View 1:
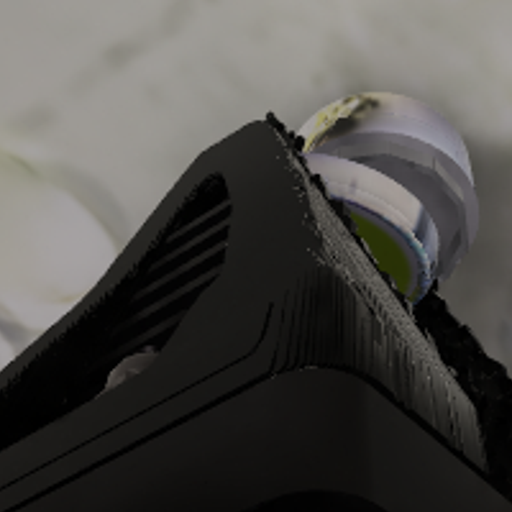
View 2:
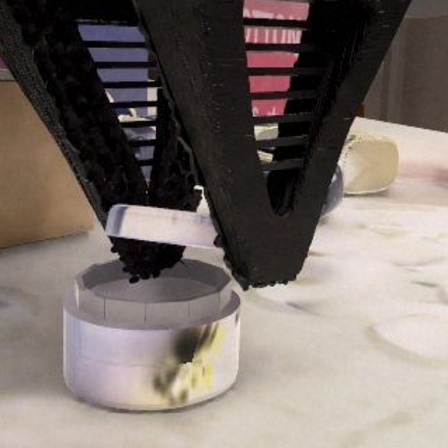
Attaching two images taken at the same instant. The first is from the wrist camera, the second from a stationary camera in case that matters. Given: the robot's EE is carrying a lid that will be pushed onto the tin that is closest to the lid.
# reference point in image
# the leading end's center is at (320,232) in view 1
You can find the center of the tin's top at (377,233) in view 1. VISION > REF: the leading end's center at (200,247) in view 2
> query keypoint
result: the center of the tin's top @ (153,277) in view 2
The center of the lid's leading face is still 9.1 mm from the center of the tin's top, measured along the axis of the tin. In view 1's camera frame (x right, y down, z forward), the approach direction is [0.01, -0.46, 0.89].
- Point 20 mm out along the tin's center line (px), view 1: (376,303)
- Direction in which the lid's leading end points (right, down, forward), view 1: [0.15, -0.67, 0.72]
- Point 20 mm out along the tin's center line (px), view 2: (155,193)
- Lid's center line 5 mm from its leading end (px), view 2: (203,225)
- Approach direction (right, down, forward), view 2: [-0.06, 0.98, 0.21]
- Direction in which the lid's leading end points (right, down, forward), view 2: [-0.13, 0.99, -0.08]
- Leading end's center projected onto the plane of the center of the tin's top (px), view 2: (199,286)
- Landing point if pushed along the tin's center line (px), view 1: (323,204)

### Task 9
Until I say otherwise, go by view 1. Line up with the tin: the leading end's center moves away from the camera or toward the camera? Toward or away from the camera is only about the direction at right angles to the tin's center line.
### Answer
Away

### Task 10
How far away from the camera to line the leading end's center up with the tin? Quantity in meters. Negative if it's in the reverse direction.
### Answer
0.006

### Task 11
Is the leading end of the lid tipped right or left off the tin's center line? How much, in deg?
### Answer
Right, 6 deg

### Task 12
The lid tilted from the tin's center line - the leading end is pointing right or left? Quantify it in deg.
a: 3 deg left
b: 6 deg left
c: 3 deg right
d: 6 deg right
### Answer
d

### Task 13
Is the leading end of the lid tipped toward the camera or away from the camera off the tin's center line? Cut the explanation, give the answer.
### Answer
Toward

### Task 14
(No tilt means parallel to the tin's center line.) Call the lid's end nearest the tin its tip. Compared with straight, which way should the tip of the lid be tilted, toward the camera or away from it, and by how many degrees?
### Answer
Away from the camera, 16°
